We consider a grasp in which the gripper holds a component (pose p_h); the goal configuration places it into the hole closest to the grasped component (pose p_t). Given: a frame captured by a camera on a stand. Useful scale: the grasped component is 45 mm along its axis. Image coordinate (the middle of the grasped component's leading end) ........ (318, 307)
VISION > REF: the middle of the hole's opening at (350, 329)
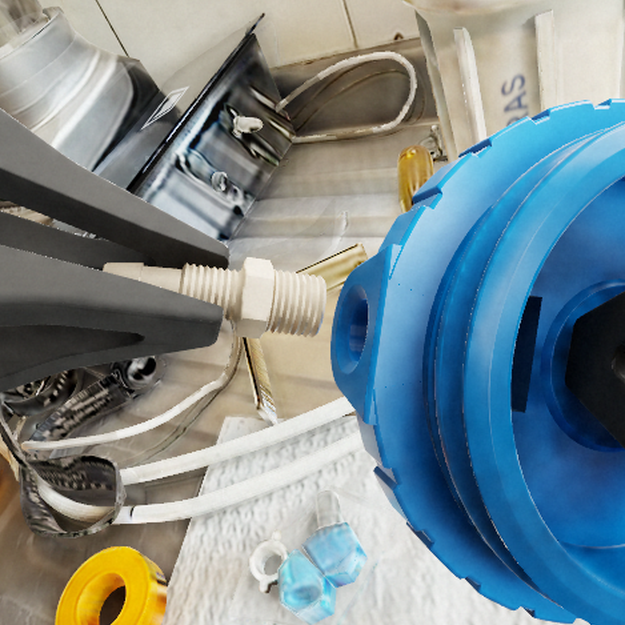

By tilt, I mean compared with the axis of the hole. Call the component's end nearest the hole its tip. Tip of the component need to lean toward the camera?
No
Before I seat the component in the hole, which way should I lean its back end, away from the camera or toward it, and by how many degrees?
Toward the camera, by 3 degrees.
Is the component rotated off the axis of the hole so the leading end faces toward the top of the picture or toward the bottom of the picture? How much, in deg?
0 degrees
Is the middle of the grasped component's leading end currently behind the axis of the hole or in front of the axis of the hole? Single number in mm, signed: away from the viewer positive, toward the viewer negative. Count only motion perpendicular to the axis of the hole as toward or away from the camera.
1.8
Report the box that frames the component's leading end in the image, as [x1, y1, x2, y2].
[310, 276, 327, 338]
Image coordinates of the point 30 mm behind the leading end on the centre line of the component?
(176, 287)
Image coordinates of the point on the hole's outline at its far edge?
(338, 326)
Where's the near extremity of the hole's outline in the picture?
(365, 331)
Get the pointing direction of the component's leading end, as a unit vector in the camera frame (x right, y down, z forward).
[0.98, 0.13, 0.15]
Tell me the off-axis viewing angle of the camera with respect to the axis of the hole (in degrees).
71 degrees
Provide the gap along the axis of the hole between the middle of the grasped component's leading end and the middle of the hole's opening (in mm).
7.2 mm
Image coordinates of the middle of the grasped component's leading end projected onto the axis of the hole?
(318, 324)
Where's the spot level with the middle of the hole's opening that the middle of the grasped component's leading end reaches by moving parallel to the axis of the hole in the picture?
(350, 311)
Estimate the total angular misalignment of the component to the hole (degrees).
3 degrees
